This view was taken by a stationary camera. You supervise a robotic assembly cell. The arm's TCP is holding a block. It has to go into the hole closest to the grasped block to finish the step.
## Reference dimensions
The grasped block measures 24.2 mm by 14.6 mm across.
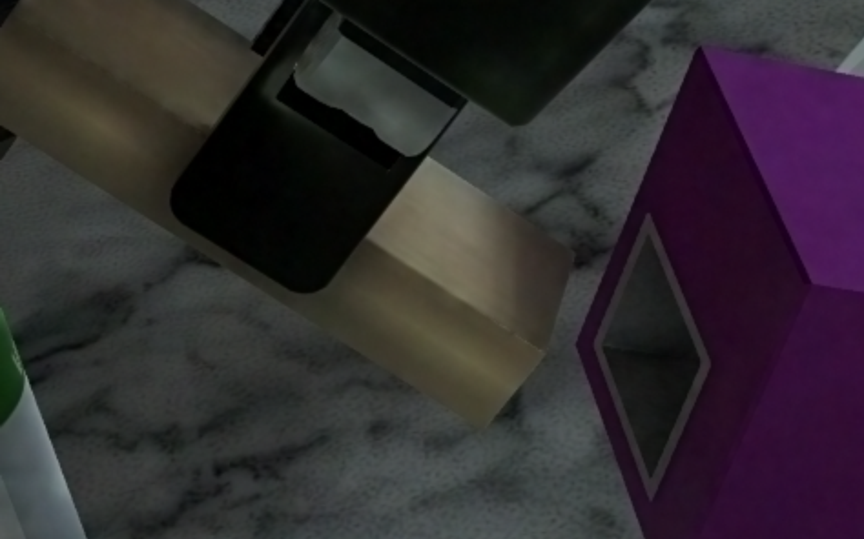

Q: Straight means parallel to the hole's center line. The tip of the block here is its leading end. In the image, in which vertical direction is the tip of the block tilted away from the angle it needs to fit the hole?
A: Down

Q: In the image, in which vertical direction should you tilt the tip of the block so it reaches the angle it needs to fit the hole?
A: Up

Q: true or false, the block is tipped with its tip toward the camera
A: true

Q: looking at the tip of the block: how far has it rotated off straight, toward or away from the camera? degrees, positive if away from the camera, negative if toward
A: -9°

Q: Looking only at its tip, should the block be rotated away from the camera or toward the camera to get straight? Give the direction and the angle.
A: Away from the camera, 9°
